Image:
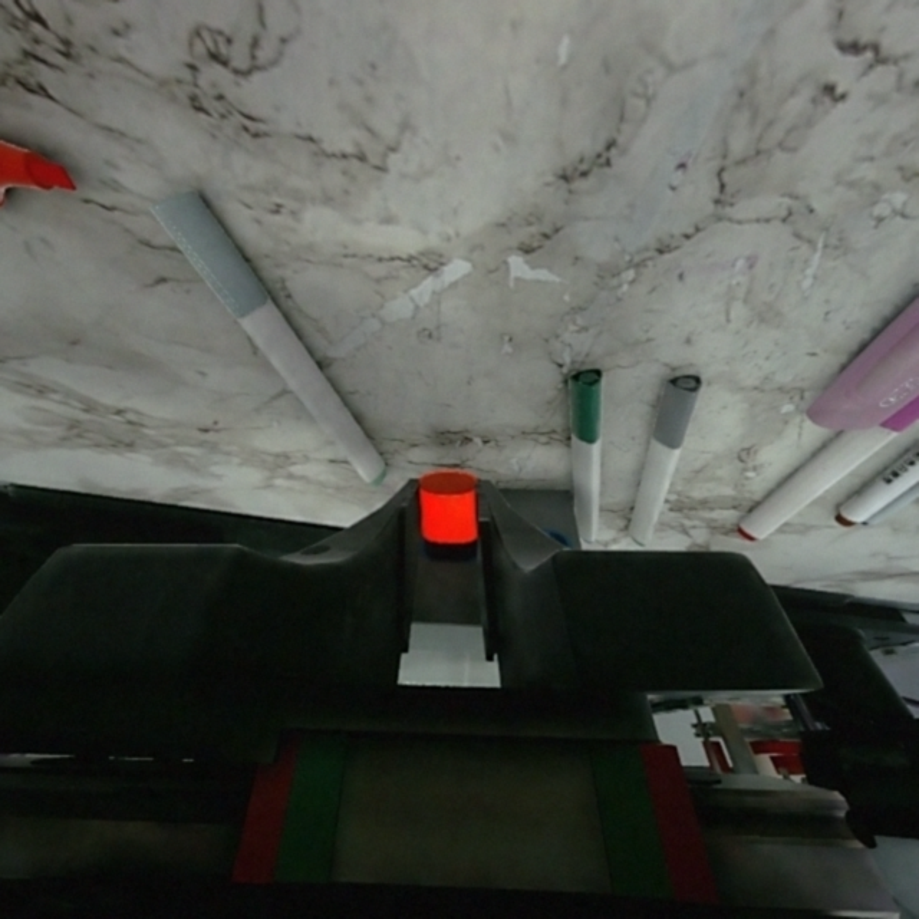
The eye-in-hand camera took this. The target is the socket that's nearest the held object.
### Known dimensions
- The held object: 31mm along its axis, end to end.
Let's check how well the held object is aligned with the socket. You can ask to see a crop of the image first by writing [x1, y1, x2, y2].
[360, 430, 510, 580]
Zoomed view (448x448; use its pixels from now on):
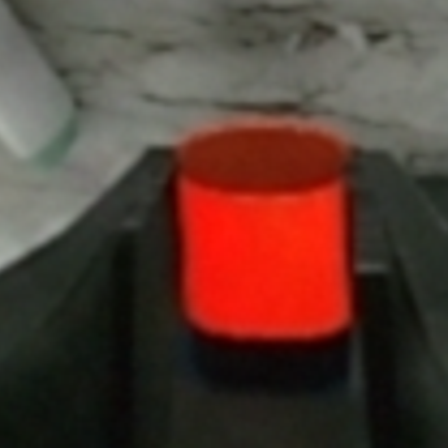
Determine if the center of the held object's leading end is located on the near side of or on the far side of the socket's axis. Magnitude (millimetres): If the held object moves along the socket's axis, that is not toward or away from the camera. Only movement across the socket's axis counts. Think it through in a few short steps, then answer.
Leading end at (272, 294), socket at (274, 340)
Gap along the axis ≈ 8.7 mm
Pushed straight in, it lands at (274, 321)
Its miss has a component of 19.0 px to the far side
Scale that way ≈ 5.43 px/mm
Offset = 19.0 / 5.43 = 3.5 mm
Answer: 3.5 mm to the far side
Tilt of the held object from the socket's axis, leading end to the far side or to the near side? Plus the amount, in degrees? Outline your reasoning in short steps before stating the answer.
Leading end at (272, 294)
30 mm back along its center line: (263, 160)
If it were straight, that would be at (262, 180)
The difference has a component of 20.3 px to the far side
At about 5.66 px/mm, that's 20.3 / 5.66 = 3.6 mm
Its tail end leans asin(3.6 / 30) = 7° that way, so its leading end points to the near side
Answer: 7° to the near side
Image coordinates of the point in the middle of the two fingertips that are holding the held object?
(264, 139)
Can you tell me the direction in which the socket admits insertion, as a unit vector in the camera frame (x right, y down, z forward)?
[0.03, 0.68, 0.74]
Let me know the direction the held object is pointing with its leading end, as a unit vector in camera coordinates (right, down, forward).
[0.03, 0.76, 0.65]
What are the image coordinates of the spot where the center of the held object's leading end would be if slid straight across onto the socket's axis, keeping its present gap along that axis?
(271, 313)
